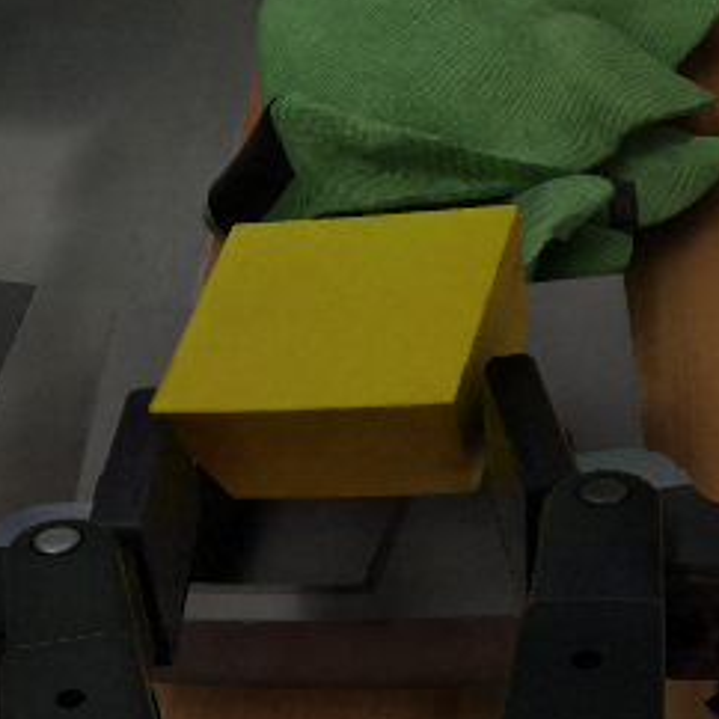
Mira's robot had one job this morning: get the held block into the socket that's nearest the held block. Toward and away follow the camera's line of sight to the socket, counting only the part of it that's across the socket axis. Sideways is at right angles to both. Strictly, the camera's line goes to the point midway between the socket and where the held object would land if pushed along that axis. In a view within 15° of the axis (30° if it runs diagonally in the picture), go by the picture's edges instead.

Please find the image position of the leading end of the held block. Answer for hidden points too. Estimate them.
[381, 415]
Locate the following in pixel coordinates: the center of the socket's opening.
[281, 509]
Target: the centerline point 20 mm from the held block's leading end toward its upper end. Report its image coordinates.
[360, 370]
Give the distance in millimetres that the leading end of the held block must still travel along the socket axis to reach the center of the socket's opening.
21.4 mm
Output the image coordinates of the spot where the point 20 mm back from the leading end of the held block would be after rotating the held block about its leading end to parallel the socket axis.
[357, 352]
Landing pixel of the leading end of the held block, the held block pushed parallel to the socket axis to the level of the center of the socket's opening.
[403, 470]
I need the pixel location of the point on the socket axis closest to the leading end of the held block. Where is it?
[247, 457]
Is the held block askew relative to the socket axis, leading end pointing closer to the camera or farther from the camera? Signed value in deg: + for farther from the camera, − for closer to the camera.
8.5
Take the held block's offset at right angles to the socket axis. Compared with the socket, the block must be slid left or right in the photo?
Left
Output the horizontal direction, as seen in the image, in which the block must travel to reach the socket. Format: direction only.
left
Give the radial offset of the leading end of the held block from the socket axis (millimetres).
22.7
